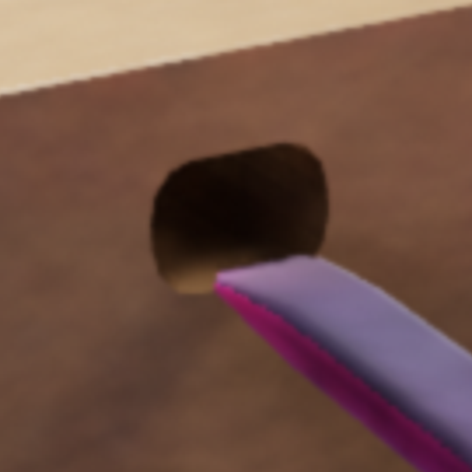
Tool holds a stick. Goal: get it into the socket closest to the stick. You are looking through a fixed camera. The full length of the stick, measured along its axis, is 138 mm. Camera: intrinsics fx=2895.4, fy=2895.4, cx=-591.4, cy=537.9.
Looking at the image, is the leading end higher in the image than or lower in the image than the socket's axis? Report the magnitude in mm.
Lower, 2 mm
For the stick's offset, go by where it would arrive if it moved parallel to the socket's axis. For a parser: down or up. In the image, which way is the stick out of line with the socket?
down
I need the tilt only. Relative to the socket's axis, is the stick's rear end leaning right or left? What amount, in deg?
0.0 degrees
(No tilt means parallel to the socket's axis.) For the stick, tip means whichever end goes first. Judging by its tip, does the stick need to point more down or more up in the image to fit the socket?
down
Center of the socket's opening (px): (240, 218)
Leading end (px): (260, 269)
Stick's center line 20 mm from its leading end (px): (404, 379)
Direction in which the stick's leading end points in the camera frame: [-0.15, -0.40, 0.90]
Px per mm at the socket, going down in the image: 14.9
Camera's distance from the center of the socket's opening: 19.8 cm
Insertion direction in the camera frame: [-0.15, -0.37, 0.91]
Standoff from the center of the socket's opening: 5 mm
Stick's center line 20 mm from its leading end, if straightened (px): (405, 369)
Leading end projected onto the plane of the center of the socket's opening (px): (228, 247)
